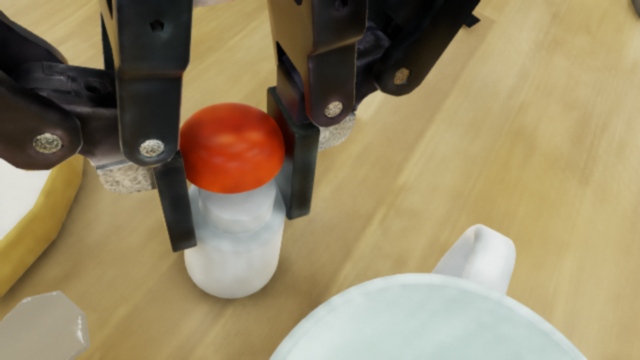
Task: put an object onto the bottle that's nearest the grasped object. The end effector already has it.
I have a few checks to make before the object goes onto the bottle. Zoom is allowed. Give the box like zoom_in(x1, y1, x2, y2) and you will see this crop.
zoom_in(140, 50, 340, 250)
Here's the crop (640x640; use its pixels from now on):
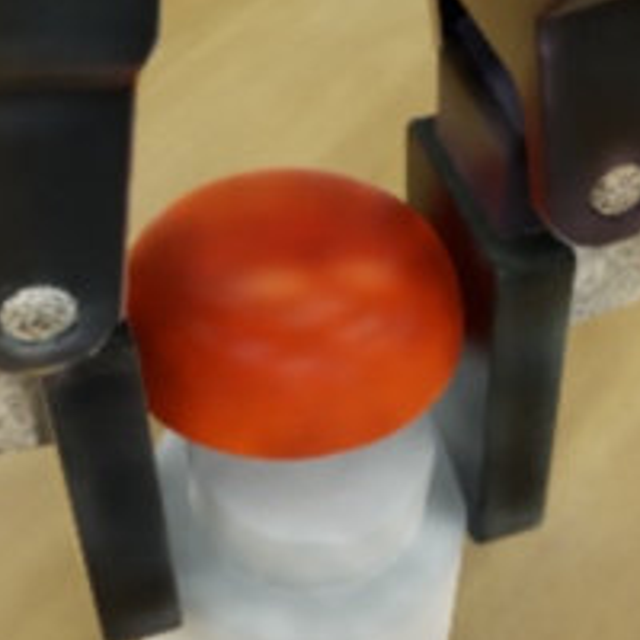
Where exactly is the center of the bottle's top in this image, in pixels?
(313, 431)
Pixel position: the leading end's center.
(292, 338)
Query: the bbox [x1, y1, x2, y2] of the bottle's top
[188, 331, 434, 539]
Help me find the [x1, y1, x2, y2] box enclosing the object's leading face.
[117, 229, 462, 464]
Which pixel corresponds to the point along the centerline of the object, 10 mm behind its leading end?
(287, 250)
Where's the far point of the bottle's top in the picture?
(319, 329)
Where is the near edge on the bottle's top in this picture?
(307, 542)
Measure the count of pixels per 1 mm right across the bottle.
11.4
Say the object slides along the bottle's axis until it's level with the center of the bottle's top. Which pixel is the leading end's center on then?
(290, 373)
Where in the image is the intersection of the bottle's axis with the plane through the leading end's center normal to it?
(316, 396)
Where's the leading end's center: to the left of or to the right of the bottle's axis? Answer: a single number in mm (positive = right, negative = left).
-2.4
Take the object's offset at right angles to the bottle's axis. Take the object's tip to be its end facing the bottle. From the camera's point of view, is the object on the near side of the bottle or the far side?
The far side.
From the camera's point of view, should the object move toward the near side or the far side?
Toward the near side.
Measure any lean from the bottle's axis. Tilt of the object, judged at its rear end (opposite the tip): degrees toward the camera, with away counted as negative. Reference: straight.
-11.6°
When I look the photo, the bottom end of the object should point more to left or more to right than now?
left
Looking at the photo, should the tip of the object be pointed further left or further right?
It should be pointed further left.
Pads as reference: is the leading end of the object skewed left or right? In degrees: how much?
right, 0.3°
